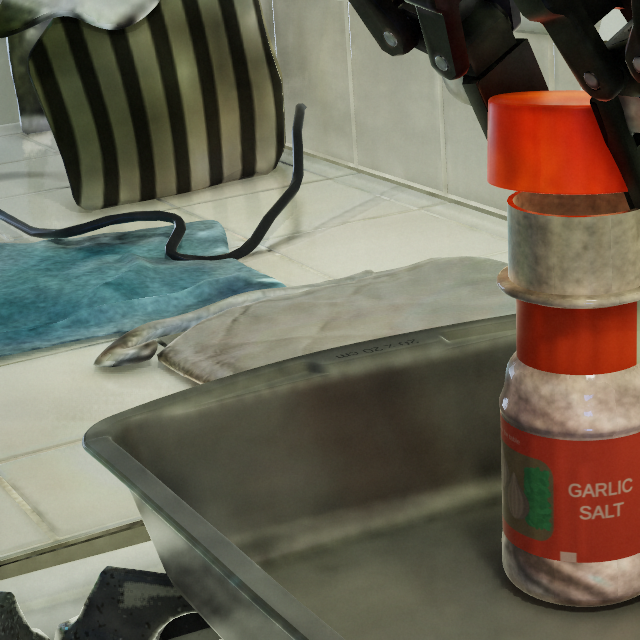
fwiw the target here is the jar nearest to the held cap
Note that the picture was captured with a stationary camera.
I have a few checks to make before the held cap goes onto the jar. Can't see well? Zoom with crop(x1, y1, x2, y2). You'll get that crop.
crop(350, 0, 640, 290)
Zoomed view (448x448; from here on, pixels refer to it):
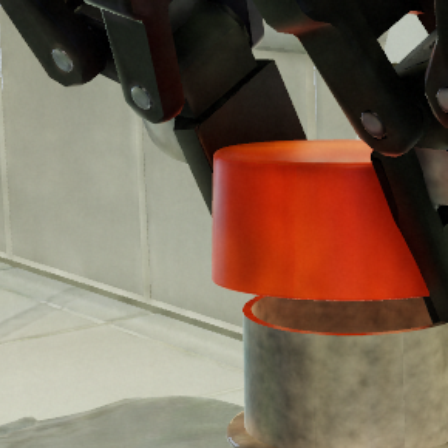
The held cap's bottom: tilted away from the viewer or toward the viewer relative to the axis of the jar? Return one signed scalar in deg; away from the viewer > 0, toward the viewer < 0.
-5.1
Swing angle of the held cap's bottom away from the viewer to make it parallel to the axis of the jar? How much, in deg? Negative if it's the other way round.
5.1
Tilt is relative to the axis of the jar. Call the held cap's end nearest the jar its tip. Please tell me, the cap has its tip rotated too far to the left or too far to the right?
Too far to the left.
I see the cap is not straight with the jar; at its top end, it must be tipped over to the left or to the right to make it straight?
It must be tipped to the left.
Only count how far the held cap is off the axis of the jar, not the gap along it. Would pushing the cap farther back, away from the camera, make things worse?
Yes
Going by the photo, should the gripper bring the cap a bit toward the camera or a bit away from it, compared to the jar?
A bit toward the camera, 3.6 mm.
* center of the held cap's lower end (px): [338, 281]
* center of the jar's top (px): [355, 305]
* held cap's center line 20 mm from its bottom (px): [341, 165]
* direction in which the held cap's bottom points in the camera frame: [0.01, 0.97, 0.23]
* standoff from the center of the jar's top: 3.4 mm
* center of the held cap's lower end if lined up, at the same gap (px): [354, 285]
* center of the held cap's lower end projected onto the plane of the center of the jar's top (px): [338, 300]
